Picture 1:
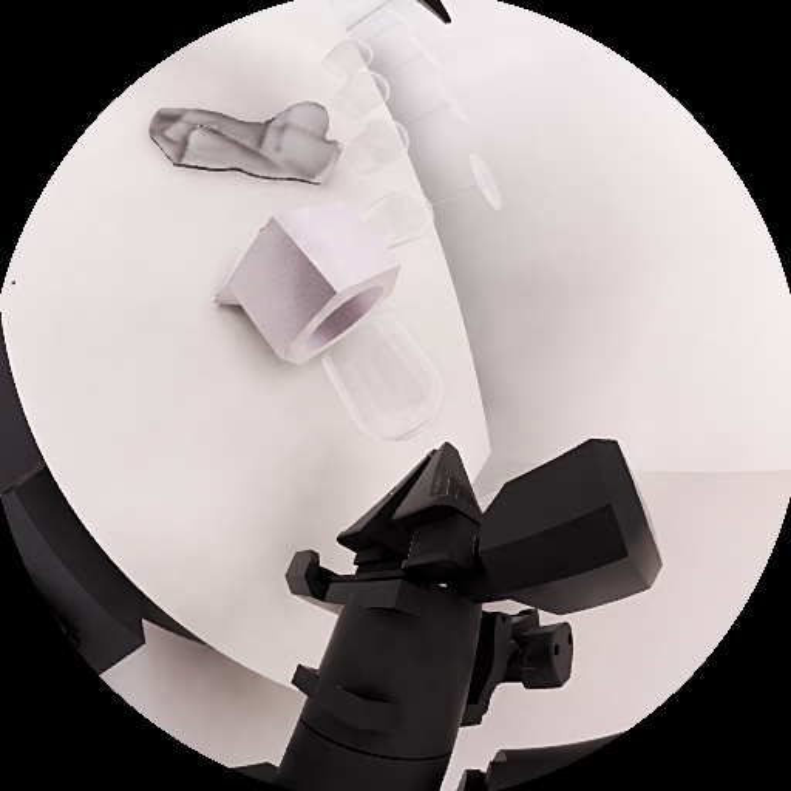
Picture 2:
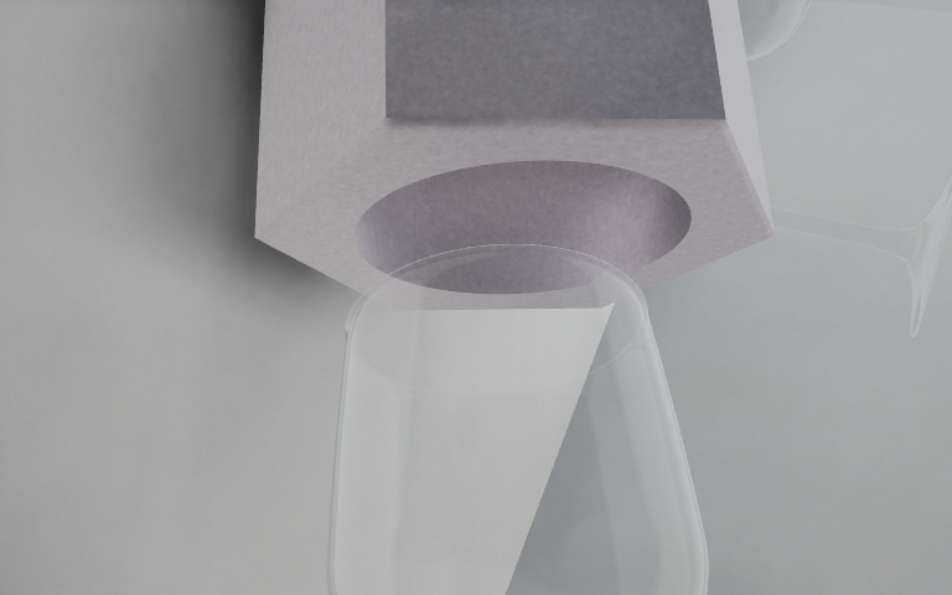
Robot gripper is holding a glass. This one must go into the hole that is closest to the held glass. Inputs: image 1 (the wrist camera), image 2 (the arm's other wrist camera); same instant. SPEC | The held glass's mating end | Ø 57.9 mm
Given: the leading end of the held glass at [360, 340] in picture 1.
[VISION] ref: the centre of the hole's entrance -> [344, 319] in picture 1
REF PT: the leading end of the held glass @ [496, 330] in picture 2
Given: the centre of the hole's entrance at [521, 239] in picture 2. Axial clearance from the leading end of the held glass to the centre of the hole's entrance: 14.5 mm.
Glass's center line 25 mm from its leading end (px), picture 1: [381, 373]
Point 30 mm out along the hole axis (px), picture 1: [376, 358]
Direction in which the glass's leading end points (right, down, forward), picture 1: [-0.54, -0.83, 0.12]
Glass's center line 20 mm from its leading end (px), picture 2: [504, 432]
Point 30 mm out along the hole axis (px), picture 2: [531, 404]
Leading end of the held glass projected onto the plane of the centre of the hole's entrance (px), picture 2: [492, 255]
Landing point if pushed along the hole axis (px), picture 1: [345, 322]
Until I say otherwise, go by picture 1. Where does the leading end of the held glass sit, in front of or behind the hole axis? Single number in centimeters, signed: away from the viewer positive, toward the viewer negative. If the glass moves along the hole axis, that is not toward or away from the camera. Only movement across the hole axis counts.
0.9
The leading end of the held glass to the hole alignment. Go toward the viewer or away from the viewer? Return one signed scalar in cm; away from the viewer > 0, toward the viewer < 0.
-0.9
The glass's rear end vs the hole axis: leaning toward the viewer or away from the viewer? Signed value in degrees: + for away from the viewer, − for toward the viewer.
-12
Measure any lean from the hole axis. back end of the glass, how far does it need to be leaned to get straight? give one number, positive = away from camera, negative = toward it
+12°
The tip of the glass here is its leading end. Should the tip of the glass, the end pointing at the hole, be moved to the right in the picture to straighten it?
No
